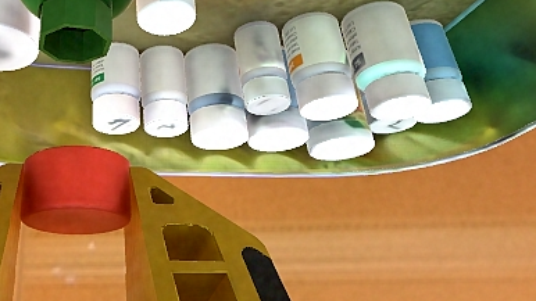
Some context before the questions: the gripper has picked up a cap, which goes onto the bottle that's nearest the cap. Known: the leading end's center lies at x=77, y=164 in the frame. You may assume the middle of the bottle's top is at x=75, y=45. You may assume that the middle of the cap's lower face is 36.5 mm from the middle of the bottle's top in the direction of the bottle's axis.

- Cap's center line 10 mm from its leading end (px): x=76, y=203
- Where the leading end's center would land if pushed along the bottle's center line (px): x=81, y=45

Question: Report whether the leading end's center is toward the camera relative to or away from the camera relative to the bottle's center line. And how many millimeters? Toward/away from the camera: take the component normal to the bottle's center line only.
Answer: 0 mm
